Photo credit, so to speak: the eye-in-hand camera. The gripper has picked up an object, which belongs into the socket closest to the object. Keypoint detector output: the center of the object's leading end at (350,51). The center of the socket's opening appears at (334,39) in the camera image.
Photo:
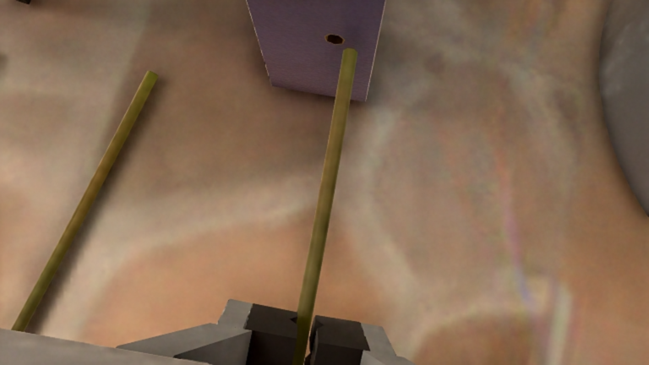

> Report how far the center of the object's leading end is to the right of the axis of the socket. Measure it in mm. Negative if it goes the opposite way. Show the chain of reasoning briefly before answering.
Leading end at (350,51), socket at (334,39)
Gap along the axis ≈ 2.9 mm
Pushed straight in, it lands at (352,41)
Its miss has a component of 18.0 px to the right
Scale that way ≈ 3.79 px/mm
Offset = 18.0 / 3.79 = 4.7 mm
=> 4.7
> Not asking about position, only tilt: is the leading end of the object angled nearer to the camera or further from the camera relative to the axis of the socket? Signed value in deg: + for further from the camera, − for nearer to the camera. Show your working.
If it were straight, the object would be seen about 62° from end-on
It's seen about 57° from end-on
Its rear end leans 62 - 57 = 5° nearer to the camera, so its leading end points further from the camera
=> 5
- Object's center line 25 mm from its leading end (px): (335,139)
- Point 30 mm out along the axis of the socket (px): (313,146)
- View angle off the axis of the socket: 61°
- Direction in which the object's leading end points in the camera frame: [0.17, -0.94, 0.29]
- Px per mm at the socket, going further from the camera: 1.9
